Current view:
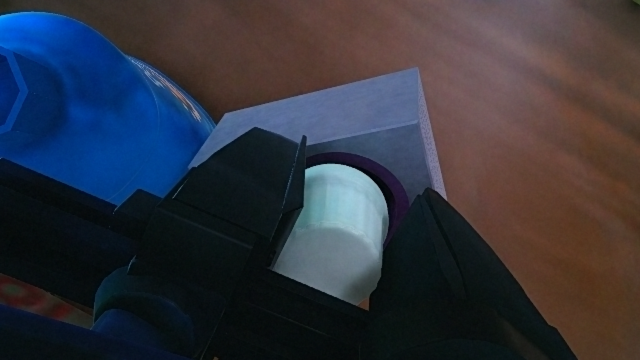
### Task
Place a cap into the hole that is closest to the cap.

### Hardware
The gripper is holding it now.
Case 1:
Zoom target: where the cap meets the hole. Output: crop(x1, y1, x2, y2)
crop(210, 60, 480, 330)
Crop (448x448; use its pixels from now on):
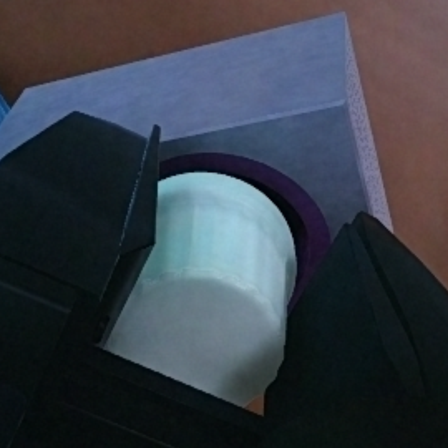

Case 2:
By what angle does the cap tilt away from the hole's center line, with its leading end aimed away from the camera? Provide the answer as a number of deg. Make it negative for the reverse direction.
+13.6

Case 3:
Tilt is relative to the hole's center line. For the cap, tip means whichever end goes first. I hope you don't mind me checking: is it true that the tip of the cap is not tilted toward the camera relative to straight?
Yes

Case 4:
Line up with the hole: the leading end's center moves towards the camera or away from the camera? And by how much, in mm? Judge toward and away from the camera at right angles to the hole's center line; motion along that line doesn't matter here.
Away, 2.6 mm

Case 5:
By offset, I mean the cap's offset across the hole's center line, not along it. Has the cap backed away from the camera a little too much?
No
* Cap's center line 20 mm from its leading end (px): [197, 331]
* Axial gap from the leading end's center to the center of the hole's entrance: 5.2 mm
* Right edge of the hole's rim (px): [308, 266]
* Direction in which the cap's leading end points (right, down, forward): [0.06, -0.40, 0.92]
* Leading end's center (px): [203, 253]

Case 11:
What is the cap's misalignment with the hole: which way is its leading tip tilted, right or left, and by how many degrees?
Left, 4.0 degrees

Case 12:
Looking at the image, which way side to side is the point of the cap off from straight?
Left

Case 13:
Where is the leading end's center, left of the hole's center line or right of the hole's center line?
Left

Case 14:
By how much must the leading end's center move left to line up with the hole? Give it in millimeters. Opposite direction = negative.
-2.0
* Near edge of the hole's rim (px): [234, 173]
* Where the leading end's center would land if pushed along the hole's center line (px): [208, 231]
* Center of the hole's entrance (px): [218, 246]
